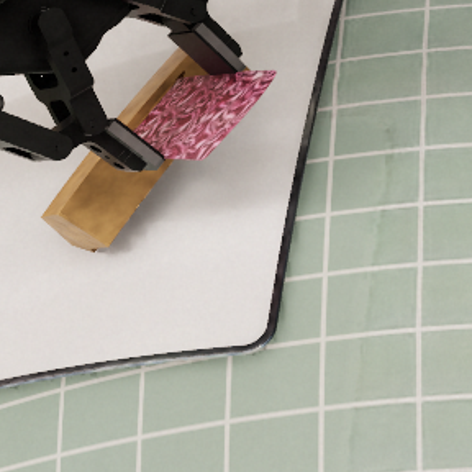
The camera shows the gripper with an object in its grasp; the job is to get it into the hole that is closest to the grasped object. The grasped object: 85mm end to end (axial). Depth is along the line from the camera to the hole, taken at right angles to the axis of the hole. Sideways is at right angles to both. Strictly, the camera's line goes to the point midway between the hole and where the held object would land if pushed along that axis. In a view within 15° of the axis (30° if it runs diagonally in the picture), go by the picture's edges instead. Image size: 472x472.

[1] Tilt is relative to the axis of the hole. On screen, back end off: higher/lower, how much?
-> Lower, 7°

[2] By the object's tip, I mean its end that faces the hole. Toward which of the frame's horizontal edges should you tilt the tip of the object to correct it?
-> Toward the bottom edge

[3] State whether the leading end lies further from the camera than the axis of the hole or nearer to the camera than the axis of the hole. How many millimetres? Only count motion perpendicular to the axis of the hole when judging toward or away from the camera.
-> Nearer, 6.5 mm

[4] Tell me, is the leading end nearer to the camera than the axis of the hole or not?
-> Yes

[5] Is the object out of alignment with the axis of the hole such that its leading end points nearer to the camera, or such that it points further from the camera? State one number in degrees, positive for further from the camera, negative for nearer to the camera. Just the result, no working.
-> -1

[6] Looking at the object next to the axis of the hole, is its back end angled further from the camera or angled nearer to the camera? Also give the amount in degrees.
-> Further, 1°

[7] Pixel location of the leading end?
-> (144, 117)

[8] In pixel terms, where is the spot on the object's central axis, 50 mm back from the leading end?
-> (198, 115)

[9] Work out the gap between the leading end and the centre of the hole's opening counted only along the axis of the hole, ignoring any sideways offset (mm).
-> 2.9 mm

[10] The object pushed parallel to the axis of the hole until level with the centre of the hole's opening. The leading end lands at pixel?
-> (141, 118)

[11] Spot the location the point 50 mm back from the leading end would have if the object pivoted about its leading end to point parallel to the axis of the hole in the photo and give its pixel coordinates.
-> (195, 105)

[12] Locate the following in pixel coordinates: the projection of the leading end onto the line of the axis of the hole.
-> (155, 111)

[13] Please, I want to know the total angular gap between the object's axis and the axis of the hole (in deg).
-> 7°
